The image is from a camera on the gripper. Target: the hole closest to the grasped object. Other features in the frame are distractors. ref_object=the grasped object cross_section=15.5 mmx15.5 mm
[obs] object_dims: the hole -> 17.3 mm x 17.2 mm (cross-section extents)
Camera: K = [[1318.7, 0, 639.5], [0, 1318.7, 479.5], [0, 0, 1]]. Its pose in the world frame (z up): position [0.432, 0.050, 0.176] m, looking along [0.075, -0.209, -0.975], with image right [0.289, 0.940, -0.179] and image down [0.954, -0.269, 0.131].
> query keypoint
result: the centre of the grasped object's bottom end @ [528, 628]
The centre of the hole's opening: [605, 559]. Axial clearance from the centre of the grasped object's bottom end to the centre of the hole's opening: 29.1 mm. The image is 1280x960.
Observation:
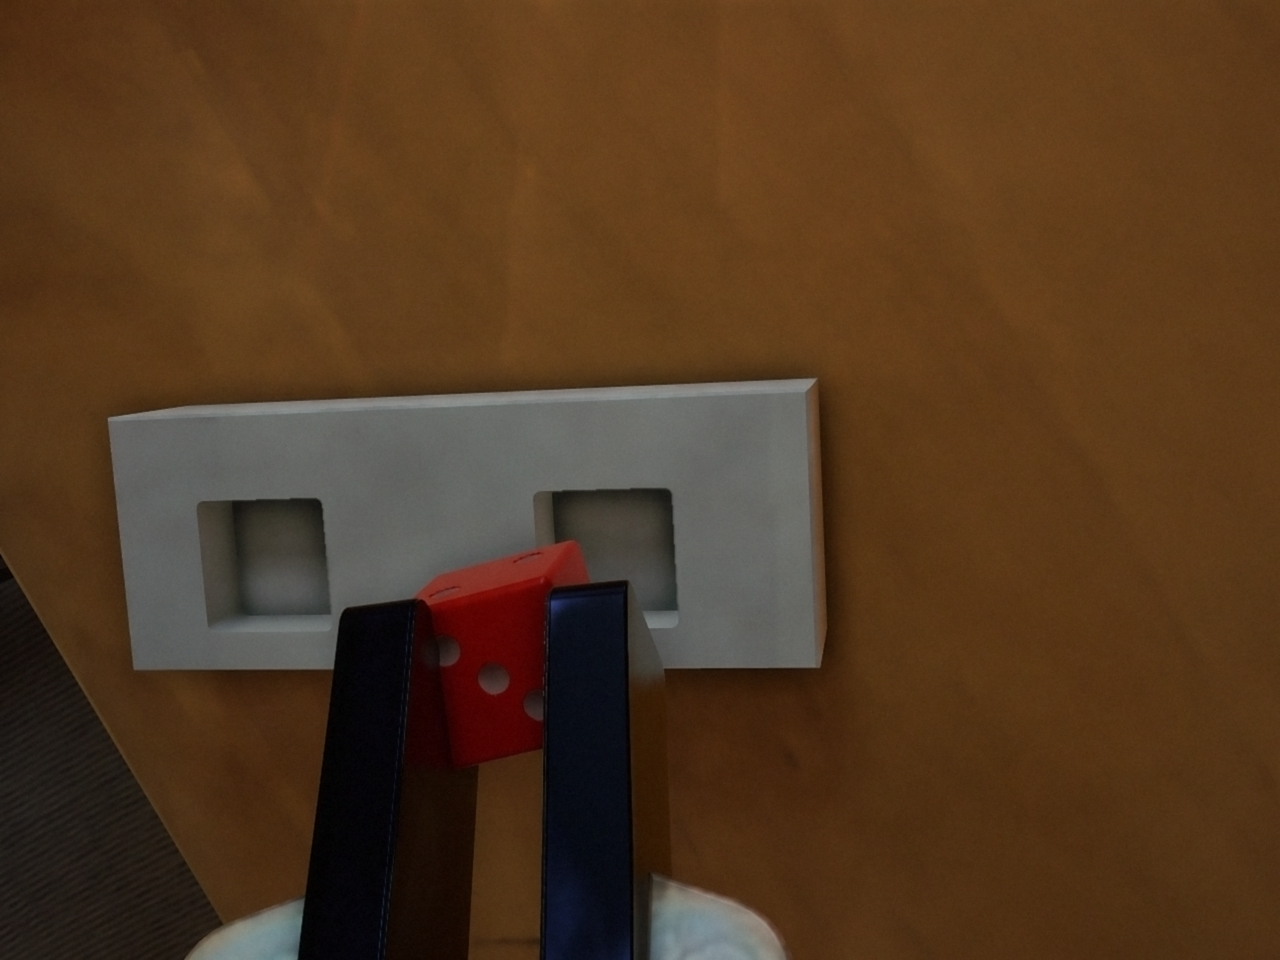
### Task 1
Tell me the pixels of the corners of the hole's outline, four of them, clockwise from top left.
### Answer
[532, 491], [671, 487], [678, 627], [541, 629]
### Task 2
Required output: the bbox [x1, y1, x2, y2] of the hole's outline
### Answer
[532, 487, 678, 629]
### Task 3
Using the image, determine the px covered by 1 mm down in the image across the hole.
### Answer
8.1
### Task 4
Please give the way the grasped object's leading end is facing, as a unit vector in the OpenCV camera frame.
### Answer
[0.13, -0.18, 0.98]
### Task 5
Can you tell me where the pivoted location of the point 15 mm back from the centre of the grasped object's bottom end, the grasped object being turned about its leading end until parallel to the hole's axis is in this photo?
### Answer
[484, 668]
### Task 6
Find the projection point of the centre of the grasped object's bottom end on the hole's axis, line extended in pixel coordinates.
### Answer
[546, 614]
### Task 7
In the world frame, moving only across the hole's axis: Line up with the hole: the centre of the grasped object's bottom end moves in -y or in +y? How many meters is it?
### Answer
+y, 0.0023 m
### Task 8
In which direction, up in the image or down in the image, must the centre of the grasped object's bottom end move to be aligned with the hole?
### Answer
Up
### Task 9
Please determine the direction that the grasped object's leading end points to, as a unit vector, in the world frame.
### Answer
[-0.06, -0.03, -1.00]
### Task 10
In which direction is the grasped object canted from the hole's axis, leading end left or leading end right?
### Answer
Left
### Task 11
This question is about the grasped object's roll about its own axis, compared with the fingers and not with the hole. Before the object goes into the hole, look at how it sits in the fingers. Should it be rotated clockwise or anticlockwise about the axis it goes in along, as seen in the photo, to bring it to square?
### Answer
It should be rotated clockwise.
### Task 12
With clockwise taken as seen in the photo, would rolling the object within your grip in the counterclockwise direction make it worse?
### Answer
Yes
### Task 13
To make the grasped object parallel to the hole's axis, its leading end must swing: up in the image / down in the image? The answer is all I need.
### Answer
Down
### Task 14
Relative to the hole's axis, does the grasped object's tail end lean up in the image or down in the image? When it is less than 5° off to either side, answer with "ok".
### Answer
ok
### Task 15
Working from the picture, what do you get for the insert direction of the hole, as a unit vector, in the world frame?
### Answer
[0.00, 0.00, -1.00]
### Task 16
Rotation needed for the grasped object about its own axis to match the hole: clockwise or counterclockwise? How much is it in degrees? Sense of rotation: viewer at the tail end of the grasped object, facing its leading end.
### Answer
Clockwise, 13°
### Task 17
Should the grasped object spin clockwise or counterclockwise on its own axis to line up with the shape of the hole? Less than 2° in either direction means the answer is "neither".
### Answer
Clockwise
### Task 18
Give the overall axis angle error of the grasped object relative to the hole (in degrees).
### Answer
4°
